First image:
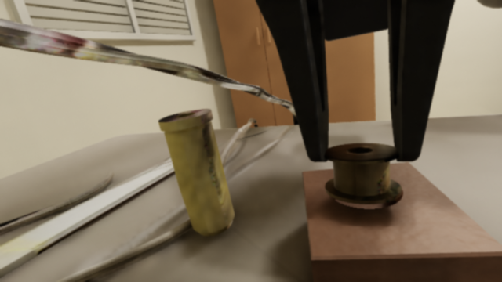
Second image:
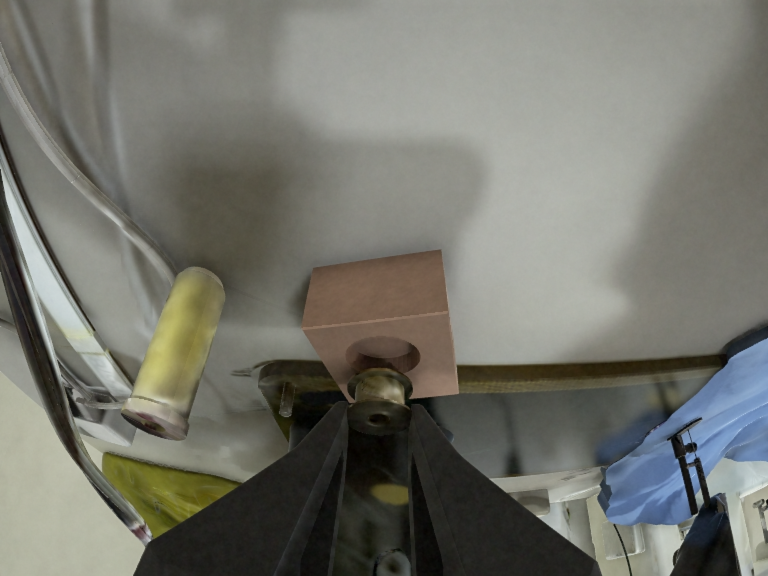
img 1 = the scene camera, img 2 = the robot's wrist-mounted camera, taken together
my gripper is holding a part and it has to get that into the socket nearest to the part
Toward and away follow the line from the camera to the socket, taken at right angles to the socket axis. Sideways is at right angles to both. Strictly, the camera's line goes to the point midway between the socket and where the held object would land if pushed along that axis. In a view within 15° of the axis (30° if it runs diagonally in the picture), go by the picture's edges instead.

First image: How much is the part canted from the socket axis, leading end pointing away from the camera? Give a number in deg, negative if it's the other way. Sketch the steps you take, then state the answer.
Leading end at [361, 189]
10 mm back along its center line: [359, 156]
If it were straight, that would be at [360, 157]
The difference has a component of 1.7 px away from the camera
At about 1.37 px/mm, that's 1.7 / 1.37 = 1.2 mm
Its tail end leans asin(1.2 / 10) = 7° that way, so its leading end points toward the camera
So: -7

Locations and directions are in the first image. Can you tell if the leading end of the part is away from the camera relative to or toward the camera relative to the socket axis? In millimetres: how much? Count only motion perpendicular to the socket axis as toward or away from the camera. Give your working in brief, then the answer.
The first image: leading end at [361, 189], socket at [363, 189]
The second image: leading end at [380, 387], socket at [382, 358]
Let g be the gap along the axis, d the offset away from the first image's camera, and s the offset to the right in the first image
s ≈ -0.5 mm
In the first image it looks 0.1 mm out along the axis: 0.87 g + 0.49 d = 0.1
In the second image it looks 9.3 mm out along the axis: 0.85 g - 0.53 d = 9.3
Solving: g = 5.3 mm, d = -9.1 mm
So: toward, 9.1 mm

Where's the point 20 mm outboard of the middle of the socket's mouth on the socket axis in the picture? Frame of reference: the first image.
[361, 131]

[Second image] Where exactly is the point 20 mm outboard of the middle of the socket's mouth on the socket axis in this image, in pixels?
[381, 419]

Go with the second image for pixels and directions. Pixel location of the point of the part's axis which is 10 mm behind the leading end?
[379, 415]

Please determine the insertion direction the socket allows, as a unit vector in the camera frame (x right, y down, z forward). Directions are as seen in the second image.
[0.02, -0.74, 0.67]

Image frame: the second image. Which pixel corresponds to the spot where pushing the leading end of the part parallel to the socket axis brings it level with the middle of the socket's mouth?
[380, 373]

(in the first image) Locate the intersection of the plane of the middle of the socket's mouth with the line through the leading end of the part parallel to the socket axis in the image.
[362, 204]
